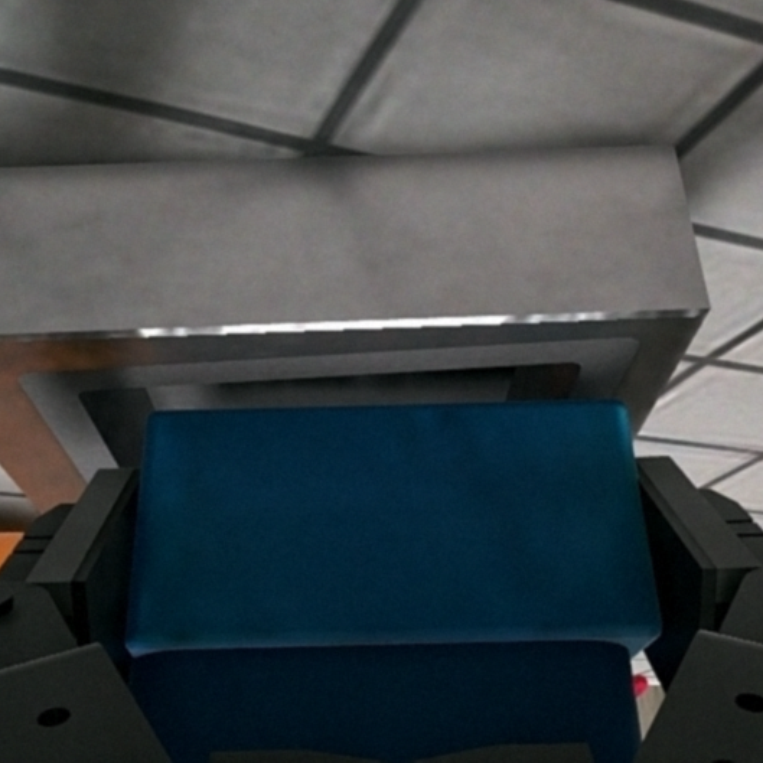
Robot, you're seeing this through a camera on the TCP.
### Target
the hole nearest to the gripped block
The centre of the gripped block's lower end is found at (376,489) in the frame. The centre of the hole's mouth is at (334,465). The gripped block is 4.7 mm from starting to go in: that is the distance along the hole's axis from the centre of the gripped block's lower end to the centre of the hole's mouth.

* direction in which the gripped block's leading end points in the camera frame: [-0.02, -0.86, 0.52]
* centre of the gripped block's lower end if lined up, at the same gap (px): (335,492)
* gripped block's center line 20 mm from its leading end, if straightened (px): (382,614)
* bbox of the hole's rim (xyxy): [69, 363, 581, 538]

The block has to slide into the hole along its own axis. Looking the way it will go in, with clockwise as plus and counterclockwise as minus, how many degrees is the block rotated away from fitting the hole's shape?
+2°

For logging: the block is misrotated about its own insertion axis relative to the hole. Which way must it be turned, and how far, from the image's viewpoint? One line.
counterclockwise 2 degrees
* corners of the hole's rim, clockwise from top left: (69,382), (581,363), (517,523), (159,538)

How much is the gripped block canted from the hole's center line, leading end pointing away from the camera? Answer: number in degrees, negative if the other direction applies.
2
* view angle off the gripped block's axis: 69 deg

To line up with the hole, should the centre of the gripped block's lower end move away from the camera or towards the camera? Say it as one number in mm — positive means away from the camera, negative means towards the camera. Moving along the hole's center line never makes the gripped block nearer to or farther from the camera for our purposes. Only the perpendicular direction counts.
0.8
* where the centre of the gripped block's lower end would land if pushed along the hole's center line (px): (375,462)
